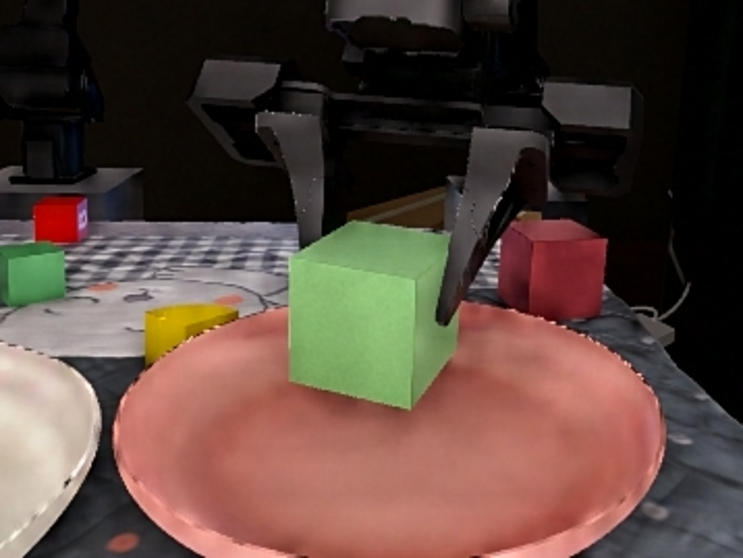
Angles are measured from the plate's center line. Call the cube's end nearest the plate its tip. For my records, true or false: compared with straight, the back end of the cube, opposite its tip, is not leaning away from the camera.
True
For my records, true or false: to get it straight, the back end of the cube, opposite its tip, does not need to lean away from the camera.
False
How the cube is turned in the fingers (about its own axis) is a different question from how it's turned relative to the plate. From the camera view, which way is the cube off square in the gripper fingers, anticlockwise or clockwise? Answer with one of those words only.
clockwise
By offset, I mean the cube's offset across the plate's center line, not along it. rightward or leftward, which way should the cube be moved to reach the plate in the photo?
rightward
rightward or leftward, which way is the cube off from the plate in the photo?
leftward
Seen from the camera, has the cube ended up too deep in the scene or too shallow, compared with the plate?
Too deep
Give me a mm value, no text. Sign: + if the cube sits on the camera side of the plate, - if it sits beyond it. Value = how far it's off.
-11.7
